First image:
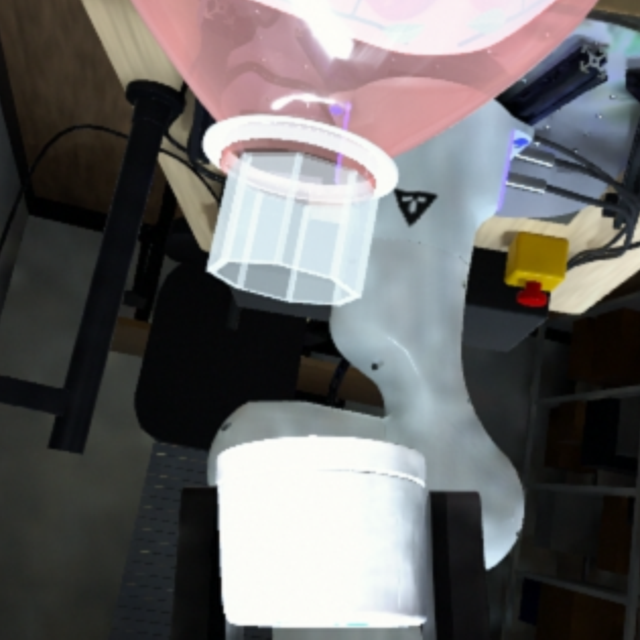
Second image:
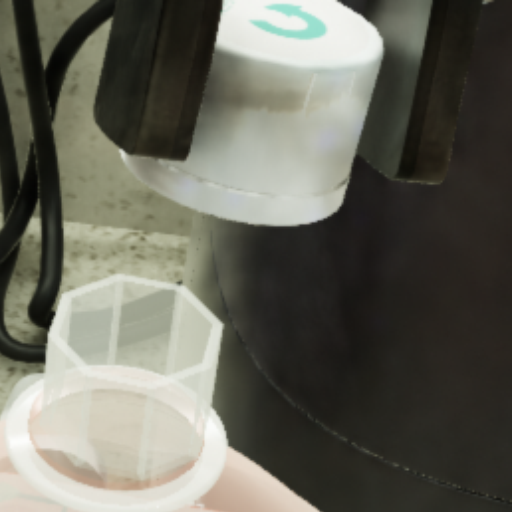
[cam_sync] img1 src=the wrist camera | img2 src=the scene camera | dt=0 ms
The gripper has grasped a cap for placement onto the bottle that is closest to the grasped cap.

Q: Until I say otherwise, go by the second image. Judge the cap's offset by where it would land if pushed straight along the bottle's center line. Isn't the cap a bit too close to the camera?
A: No

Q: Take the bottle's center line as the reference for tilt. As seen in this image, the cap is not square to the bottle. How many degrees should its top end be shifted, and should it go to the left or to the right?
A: 7 degrees, to the left

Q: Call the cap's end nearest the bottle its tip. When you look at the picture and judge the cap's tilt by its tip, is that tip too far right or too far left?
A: The tip is too far left.

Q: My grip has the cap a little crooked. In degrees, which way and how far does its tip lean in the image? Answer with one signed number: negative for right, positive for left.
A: 7°

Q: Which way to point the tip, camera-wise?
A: Away from the camera.

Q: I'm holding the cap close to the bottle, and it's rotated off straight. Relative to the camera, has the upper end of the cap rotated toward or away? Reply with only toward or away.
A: away

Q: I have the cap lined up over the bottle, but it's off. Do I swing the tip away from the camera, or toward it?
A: Away from the camera.

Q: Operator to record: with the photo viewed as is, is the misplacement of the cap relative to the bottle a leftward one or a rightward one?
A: Rightward

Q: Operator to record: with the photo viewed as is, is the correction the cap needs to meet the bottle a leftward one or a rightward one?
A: Leftward
